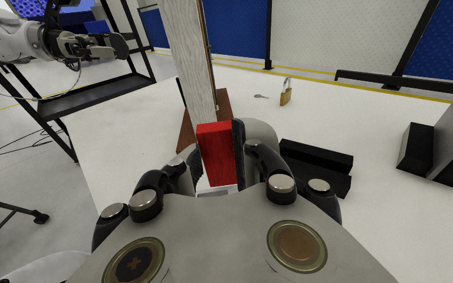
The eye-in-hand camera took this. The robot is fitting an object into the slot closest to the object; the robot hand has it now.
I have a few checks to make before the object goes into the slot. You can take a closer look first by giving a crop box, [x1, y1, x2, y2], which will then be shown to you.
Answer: [170, 100, 310, 240]
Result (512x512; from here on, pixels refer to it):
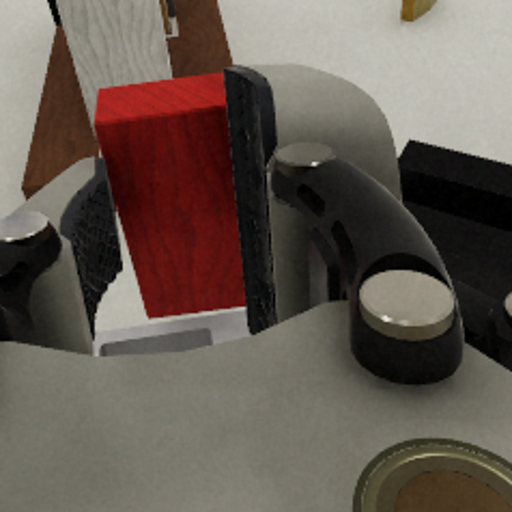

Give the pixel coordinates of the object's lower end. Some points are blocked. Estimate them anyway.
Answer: (197, 306)

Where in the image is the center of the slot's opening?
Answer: (156, 357)

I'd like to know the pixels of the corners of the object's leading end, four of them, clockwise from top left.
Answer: (147, 305), (247, 292), (249, 308), (147, 321)

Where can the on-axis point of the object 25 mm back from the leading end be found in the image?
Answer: (186, 242)

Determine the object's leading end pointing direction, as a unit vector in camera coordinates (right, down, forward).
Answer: [0.11, 0.80, 0.60]

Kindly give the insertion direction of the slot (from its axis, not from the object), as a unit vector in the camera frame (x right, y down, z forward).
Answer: [0.12, 0.78, 0.62]

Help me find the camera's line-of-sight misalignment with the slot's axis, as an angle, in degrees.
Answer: 35

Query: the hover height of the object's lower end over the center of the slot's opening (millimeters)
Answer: 12.5

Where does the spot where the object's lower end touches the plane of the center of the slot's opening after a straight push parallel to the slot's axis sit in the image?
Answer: (203, 334)

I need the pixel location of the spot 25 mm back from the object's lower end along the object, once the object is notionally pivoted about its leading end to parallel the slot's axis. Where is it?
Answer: (185, 244)

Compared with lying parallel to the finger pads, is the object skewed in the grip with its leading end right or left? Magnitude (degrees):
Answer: 1° right

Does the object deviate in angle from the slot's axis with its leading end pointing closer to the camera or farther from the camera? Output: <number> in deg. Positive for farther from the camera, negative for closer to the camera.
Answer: -1

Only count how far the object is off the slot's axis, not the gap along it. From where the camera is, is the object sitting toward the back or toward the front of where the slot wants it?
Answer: back

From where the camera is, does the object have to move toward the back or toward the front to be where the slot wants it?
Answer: front

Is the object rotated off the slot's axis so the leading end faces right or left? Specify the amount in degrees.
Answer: 1° left

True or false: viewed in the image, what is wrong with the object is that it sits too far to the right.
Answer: True

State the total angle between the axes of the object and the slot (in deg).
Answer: 2
